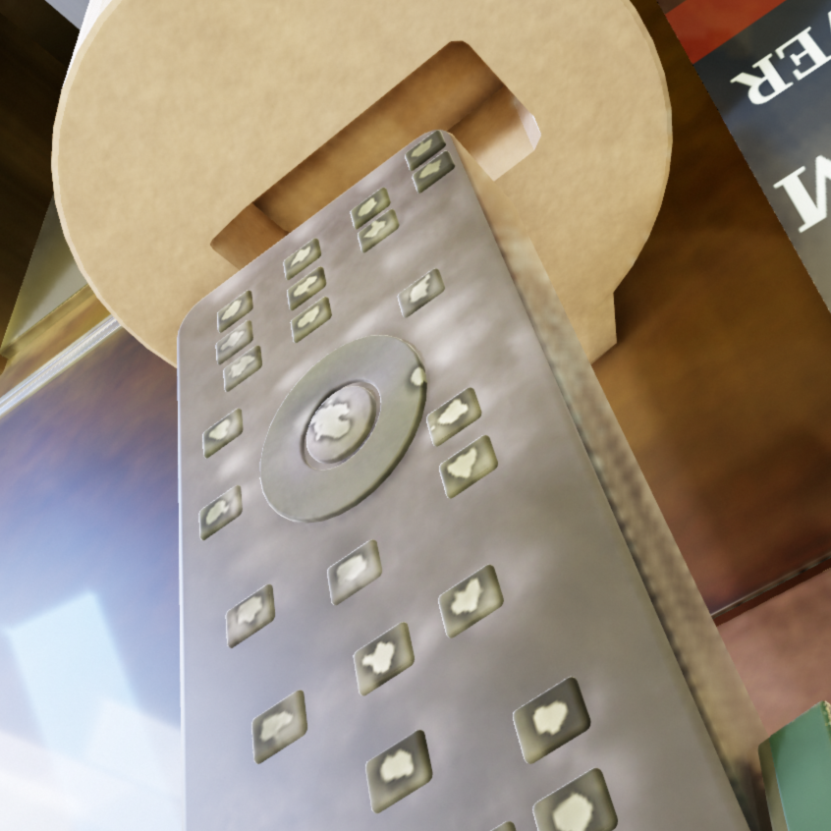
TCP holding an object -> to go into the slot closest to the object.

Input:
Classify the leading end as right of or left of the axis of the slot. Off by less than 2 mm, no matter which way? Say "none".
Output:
Left

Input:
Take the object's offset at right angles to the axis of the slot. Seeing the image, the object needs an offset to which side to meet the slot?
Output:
The right

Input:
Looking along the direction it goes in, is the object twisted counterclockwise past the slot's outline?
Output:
No.

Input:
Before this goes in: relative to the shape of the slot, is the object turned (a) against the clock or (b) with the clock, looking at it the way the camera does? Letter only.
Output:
b

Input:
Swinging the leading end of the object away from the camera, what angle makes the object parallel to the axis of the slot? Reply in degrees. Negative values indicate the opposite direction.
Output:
1

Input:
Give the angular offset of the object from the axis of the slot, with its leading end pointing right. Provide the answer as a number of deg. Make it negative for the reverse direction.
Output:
-3

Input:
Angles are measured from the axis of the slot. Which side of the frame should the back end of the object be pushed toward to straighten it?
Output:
Left

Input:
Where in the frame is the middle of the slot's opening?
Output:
(377, 189)

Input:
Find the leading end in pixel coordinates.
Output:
(346, 256)

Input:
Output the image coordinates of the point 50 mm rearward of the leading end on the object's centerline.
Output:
(395, 470)

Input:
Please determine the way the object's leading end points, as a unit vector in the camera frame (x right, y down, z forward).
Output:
[-0.23, -0.55, 0.80]

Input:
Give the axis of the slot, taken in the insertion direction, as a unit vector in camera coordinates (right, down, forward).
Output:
[-0.18, -0.55, 0.82]

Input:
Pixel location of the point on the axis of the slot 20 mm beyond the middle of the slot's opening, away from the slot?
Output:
(389, 250)

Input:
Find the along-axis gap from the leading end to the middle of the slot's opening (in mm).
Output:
19.5 mm

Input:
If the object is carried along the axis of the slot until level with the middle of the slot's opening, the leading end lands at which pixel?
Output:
(338, 196)

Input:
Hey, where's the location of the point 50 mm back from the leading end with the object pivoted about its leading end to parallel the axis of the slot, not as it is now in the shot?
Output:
(373, 472)
